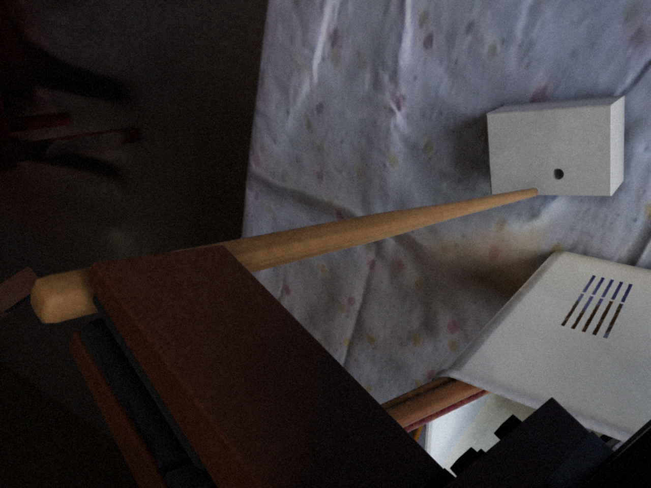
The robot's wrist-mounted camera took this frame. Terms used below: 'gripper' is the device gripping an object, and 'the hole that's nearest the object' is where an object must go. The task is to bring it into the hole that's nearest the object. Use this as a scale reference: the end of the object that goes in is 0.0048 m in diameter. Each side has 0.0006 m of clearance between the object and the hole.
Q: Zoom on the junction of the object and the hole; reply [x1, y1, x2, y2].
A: [480, 140, 580, 240]
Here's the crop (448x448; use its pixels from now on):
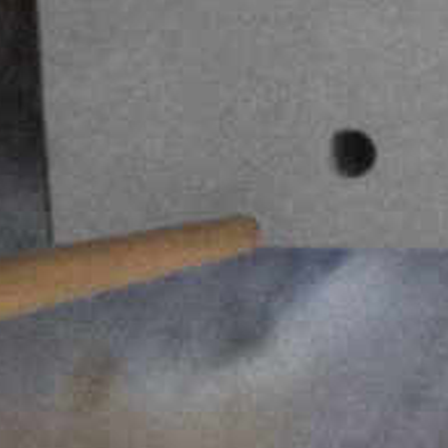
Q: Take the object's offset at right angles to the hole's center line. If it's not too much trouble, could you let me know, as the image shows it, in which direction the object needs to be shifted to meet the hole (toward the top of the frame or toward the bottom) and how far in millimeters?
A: Toward the top of the frame, 1.6 mm
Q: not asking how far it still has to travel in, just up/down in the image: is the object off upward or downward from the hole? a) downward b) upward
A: a
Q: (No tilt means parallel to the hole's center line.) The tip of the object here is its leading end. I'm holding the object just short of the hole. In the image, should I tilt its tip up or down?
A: Up
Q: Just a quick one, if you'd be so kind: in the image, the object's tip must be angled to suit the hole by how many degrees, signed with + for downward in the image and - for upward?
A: -10°
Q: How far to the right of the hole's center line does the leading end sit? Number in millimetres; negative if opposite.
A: -2.3
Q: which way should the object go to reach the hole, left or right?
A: right
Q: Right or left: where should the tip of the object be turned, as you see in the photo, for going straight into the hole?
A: left
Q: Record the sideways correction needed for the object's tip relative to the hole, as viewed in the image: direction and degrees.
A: Left, 3°
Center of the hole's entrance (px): (349, 153)
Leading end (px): (245, 233)
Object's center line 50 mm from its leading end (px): (72, 270)
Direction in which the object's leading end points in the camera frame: [0.62, -0.15, 0.77]
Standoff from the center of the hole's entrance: 32.8 mm
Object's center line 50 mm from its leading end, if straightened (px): (87, 366)
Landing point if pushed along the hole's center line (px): (328, 162)
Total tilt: 11 degrees
